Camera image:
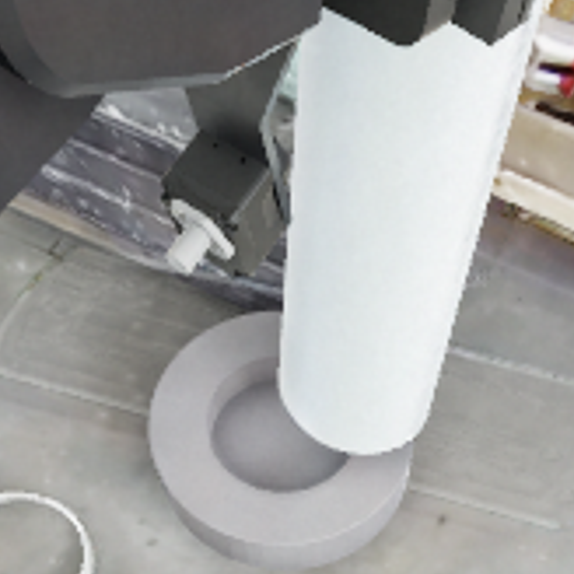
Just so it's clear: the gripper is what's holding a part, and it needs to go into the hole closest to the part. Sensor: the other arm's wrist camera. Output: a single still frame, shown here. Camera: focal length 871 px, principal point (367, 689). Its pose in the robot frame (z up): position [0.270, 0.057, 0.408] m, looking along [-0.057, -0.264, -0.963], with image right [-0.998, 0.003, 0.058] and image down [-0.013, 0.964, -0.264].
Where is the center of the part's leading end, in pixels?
(354, 393)
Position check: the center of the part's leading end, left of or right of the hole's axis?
Right
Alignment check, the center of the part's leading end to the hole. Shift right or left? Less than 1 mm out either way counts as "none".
Left
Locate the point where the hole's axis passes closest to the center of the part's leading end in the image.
(282, 412)
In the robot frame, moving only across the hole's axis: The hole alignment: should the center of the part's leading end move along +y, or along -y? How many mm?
+y, 11.6 mm
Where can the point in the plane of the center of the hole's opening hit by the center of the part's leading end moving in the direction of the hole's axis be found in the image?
(353, 404)
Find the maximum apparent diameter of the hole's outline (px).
153 px
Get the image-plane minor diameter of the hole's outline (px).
136 px
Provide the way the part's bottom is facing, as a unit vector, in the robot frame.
[0.08, 0.19, -0.98]
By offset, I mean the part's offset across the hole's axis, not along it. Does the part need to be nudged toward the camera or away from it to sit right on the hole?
Toward it
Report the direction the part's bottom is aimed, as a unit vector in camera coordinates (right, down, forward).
[-0.14, 0.44, 0.89]
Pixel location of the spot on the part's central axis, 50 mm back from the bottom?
(369, 309)
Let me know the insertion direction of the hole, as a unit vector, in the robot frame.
[0.00, 0.00, -1.00]
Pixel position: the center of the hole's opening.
(283, 422)
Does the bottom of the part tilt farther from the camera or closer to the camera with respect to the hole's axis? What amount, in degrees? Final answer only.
Closer, 11°
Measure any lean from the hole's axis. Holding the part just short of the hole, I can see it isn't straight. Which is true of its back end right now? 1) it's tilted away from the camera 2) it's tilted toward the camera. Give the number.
1
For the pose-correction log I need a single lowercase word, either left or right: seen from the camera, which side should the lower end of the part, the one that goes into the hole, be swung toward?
right
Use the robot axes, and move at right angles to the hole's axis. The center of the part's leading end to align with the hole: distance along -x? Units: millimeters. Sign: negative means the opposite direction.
-34.6
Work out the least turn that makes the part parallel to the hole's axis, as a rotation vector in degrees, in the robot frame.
[-11, 5, 0]
